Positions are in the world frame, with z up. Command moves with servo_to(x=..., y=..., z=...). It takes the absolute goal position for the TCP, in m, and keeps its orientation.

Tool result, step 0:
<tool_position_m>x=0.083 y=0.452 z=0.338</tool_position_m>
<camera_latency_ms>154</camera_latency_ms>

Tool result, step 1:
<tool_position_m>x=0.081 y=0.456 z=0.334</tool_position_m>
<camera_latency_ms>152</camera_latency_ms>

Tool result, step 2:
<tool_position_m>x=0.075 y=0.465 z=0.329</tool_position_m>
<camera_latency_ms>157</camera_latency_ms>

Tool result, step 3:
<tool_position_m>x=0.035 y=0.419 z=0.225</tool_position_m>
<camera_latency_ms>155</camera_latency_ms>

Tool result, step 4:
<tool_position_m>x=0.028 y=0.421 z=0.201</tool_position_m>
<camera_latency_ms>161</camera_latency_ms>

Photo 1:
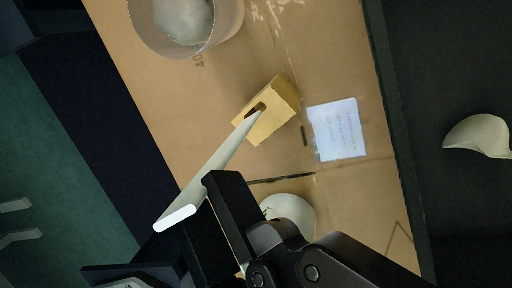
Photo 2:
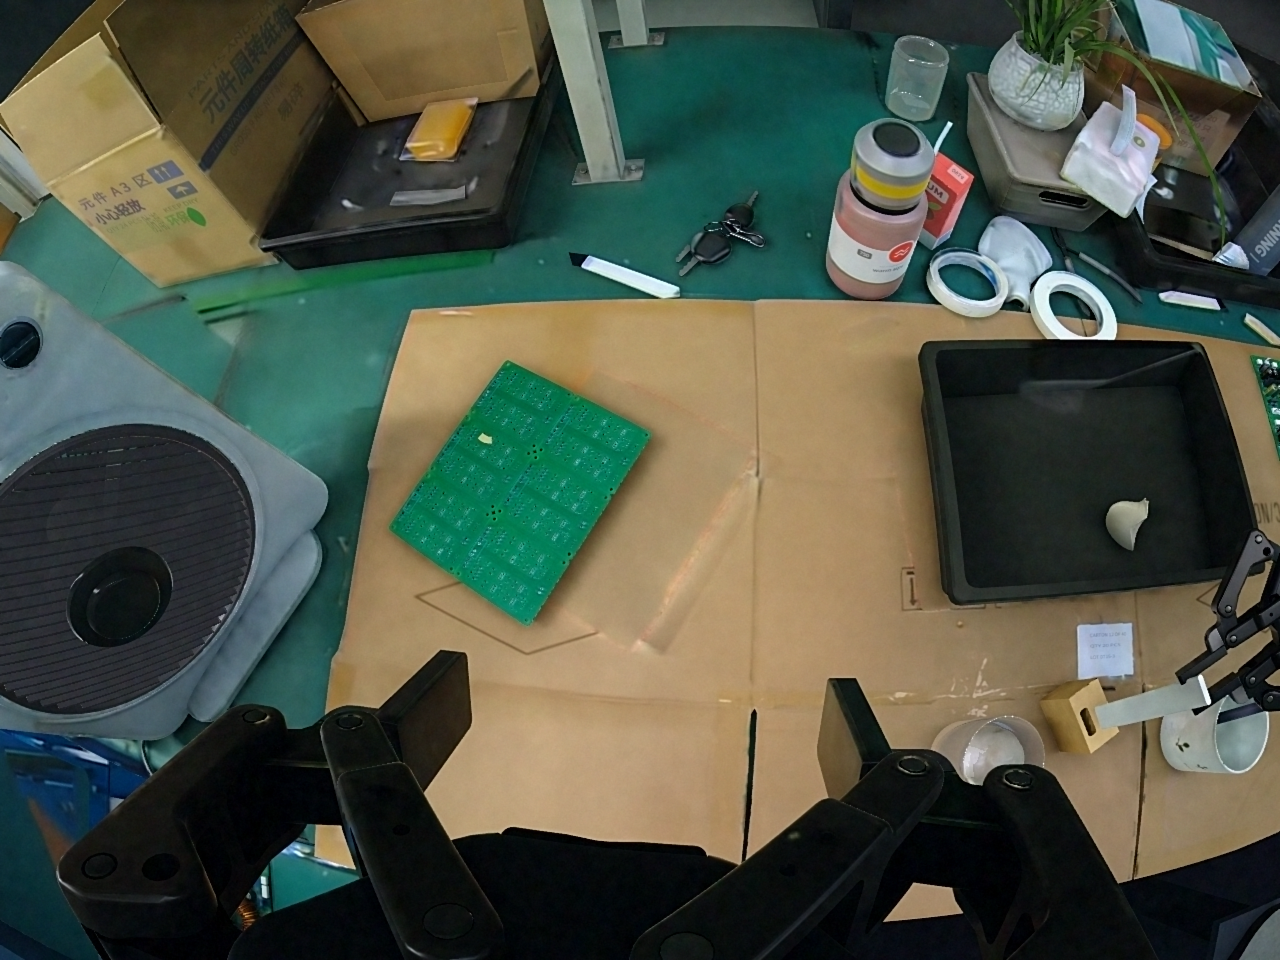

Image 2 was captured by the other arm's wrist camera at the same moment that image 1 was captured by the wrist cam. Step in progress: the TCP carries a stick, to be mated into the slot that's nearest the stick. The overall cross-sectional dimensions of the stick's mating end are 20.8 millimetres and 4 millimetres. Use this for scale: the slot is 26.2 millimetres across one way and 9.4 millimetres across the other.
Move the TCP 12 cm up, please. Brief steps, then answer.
Now at x=0.028 y=0.421 z=0.201
Move by x=0.000 y=0.000 z=0.120
x: 0.028 + 0.000 = 0.028
y: 0.421 + 0.000 = 0.421
z: 0.201 + 0.120 = 0.321
Answer: servo_to(x=0.028, y=0.421, z=0.321)
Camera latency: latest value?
161 ms
